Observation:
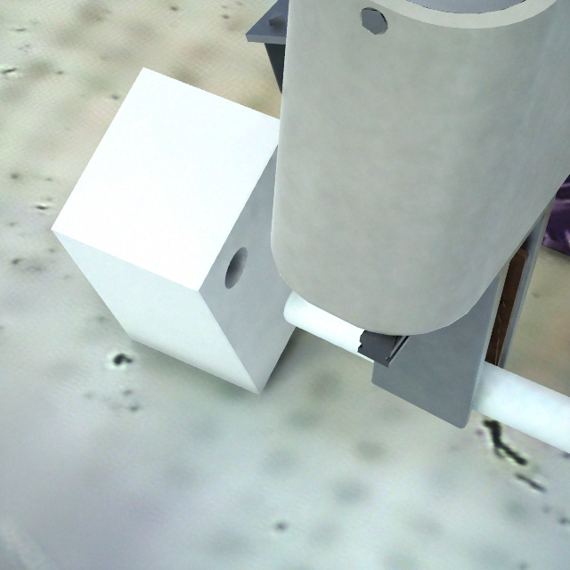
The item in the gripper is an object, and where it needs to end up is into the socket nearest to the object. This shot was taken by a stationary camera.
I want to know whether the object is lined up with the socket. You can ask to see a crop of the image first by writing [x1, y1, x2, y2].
[150, 140, 390, 380]
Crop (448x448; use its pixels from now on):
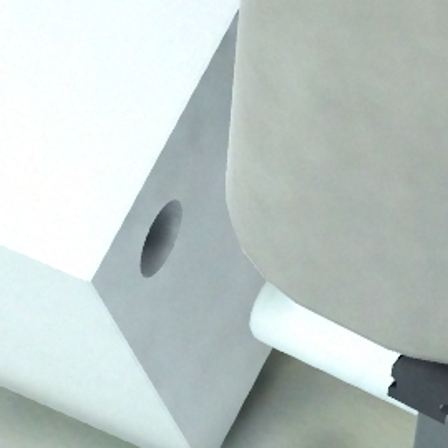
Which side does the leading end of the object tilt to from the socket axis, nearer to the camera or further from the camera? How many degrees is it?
further, 0.6°
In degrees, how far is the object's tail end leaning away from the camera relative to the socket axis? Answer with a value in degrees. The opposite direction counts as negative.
-0.6
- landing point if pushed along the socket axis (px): (162, 260)
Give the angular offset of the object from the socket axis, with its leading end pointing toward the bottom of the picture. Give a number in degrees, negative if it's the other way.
-0.6
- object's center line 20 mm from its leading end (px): (387, 356)
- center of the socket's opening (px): (161, 238)
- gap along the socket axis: 16 mm
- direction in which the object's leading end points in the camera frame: [-0.87, -0.37, 0.33]
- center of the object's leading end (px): (262, 303)
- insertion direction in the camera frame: [-0.87, -0.36, 0.32]
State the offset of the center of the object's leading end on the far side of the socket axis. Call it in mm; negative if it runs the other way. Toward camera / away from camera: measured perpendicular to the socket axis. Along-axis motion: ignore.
4
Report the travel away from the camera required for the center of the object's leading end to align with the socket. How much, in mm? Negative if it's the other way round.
-4
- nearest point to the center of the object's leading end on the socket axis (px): (262, 281)
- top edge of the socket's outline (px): (177, 199)
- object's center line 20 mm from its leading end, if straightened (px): (388, 355)
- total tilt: 0.8°
